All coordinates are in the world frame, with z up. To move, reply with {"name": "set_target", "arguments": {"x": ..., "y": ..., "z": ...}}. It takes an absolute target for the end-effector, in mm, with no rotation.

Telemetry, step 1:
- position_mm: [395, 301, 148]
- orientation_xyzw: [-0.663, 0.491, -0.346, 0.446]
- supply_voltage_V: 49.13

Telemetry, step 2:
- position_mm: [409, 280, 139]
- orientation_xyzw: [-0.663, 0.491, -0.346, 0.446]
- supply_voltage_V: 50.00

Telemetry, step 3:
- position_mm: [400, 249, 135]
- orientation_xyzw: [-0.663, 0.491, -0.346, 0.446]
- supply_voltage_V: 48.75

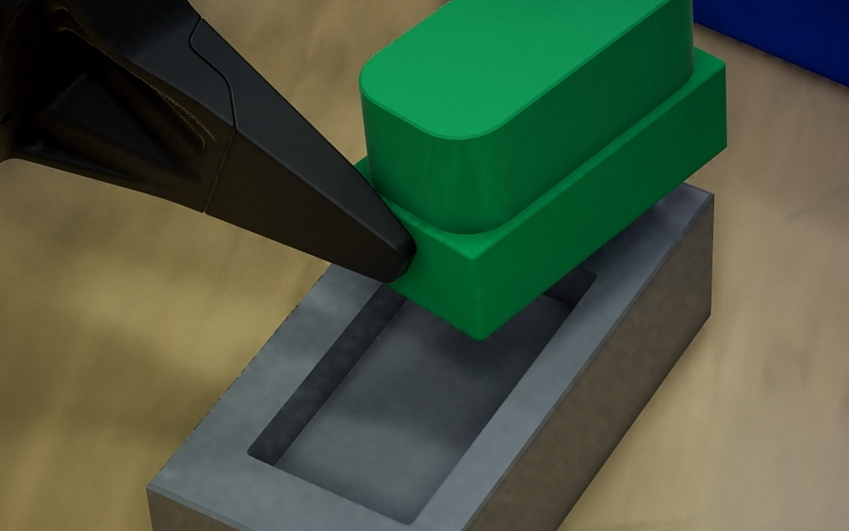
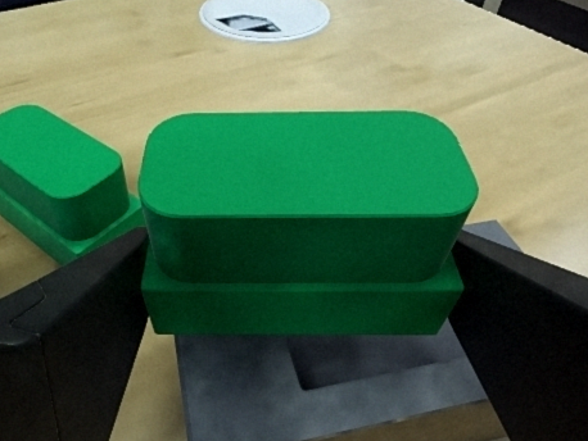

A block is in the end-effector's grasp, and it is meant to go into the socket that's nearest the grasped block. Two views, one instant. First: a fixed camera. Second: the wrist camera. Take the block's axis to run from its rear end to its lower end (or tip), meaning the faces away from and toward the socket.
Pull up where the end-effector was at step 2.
[409, 280, 139]

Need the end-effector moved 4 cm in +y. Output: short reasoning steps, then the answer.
Now at [400, 249, 135]
Move by [0, 40, 0]
x: 400 + 0 = 400
y: 249 + 40 = 289
z: 135 + 0 = 135
Answer: {"name": "set_target", "arguments": {"x": 400, "y": 289, "z": 135}}
